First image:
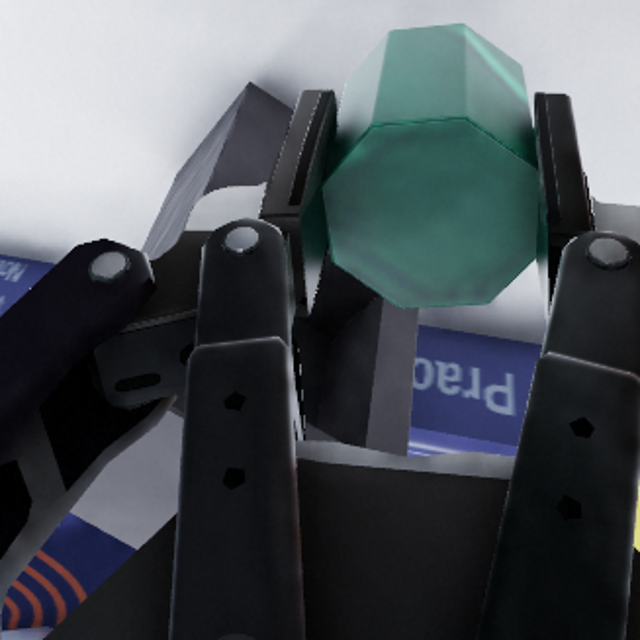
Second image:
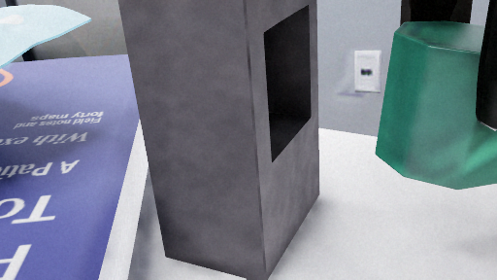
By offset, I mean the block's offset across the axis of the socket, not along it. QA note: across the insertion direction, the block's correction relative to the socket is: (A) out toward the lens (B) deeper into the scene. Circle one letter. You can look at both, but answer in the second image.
A
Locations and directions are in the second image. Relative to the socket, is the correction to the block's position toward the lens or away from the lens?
Toward the lens
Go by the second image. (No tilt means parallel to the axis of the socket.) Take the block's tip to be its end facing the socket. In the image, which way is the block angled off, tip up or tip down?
Tip up
